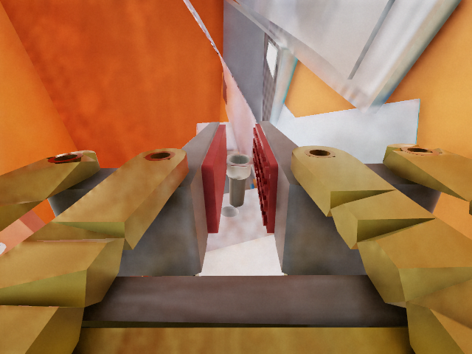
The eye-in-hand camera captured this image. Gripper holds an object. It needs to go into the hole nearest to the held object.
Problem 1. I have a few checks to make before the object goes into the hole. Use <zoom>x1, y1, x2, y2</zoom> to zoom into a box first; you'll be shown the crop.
<zoom>190, 150, 290, 250</zoom>
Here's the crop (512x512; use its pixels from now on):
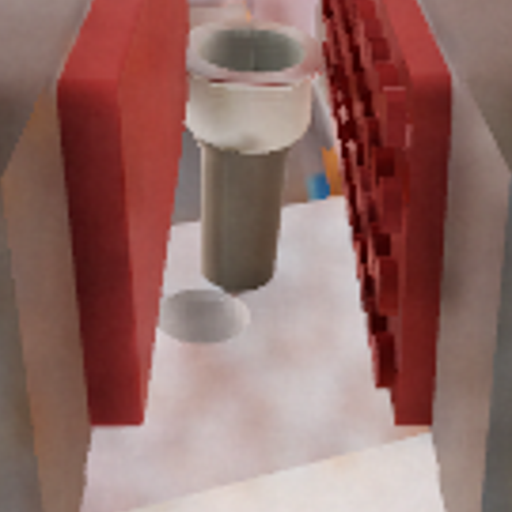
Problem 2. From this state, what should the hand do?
Tilt the object's back end 3 degrees further from the camera, pivoting on its leading end. Move the object 3.7 mm to the left and 5.0 mm nearer to the camera. Then push it straight in.
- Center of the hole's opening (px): [202, 315]
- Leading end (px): [237, 273]
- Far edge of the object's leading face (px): [237, 251]
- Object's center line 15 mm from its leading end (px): [244, 157]
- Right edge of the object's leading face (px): [275, 274]
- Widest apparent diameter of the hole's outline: 95 px
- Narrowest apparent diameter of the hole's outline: 55 px
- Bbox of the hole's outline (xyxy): [155, 288, 249, 344]
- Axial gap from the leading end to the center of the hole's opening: 2.3 mm
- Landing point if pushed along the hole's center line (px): [236, 290]
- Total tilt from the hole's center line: 3 degrees
